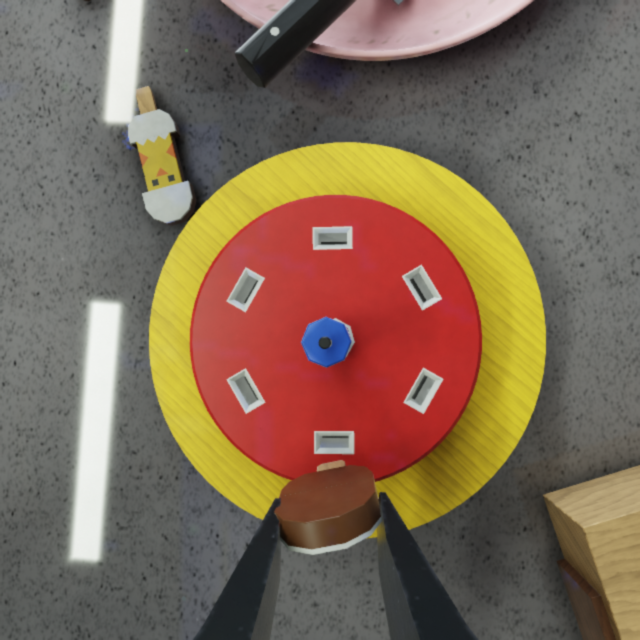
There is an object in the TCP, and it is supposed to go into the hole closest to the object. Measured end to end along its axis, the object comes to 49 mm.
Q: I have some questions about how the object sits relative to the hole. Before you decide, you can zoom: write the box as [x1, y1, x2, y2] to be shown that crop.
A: [290, 430, 390, 530]
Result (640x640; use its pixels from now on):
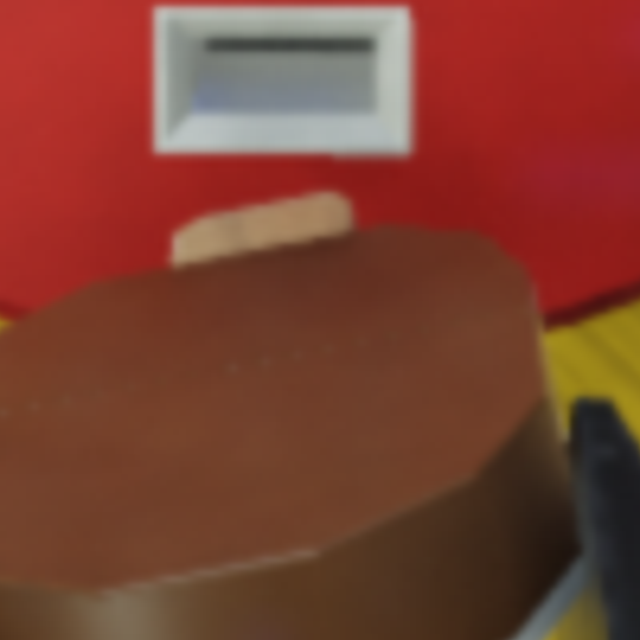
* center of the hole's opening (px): (282, 80)
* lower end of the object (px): (270, 216)
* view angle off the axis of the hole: 12°
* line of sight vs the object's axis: 19°
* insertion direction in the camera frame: [0.06, 0.03, 1.00]
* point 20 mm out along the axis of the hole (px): (271, 168)
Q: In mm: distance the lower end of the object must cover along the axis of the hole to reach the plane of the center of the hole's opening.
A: Unclear when looking along the axis: roughly 5 to 24 mm. A side view would help.
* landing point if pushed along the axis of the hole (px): (276, 164)
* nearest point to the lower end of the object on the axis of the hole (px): (276, 126)
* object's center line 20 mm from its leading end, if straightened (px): (256, 330)
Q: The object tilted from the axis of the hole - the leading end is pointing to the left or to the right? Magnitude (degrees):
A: 0°
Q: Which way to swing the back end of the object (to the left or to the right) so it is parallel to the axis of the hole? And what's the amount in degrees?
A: 0°
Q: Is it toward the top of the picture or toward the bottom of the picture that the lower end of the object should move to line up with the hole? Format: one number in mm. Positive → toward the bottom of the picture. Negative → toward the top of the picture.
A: -4.6
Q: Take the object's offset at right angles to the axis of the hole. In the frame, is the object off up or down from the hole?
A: down
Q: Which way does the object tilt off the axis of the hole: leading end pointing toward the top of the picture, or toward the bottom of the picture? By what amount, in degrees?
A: 5° up
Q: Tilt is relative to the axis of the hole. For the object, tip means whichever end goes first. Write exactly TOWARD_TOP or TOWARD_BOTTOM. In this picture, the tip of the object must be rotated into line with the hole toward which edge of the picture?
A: TOWARD_BOTTOM
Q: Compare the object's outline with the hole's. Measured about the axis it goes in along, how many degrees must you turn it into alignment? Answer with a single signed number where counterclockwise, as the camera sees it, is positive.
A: -12 degrees
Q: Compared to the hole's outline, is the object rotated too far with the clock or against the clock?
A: against
